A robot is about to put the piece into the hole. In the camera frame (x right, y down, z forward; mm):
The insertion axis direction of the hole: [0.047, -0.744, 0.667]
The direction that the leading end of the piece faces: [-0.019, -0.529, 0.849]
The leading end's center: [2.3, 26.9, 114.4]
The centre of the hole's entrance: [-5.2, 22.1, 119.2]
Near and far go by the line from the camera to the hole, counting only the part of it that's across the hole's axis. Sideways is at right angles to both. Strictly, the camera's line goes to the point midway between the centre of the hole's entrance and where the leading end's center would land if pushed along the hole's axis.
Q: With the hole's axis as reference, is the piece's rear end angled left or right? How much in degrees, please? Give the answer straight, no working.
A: right, 3 deg
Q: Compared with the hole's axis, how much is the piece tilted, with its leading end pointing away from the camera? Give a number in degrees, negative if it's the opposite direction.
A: 16
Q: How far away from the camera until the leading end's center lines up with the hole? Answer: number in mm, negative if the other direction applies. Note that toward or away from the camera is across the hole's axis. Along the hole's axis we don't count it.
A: 1
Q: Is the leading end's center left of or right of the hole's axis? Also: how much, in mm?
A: right, 8 mm
